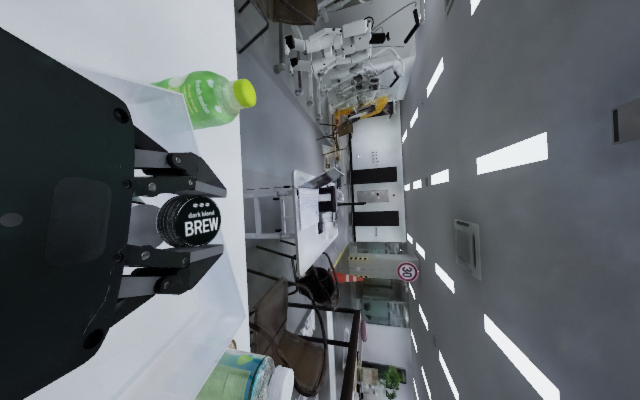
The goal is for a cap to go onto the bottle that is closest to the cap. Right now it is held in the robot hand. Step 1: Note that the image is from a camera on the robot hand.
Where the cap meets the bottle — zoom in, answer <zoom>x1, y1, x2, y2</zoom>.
<zoom>100, 130, 250, 280</zoom>
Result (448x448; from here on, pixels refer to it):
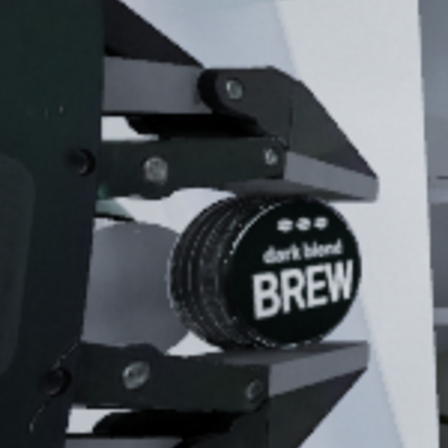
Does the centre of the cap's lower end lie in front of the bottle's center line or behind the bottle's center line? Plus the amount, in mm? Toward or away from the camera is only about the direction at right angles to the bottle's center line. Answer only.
Behind, 11.3 mm
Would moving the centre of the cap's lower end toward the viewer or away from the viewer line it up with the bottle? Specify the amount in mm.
Toward, 11.3 mm
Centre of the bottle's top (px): [136, 292]
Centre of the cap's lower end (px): [248, 271]
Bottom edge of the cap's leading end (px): [243, 349]
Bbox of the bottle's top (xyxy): [46, 221, 208, 364]
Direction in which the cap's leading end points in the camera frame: [-0.95, 0.04, 0.31]
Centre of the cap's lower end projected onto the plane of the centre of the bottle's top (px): [187, 272]
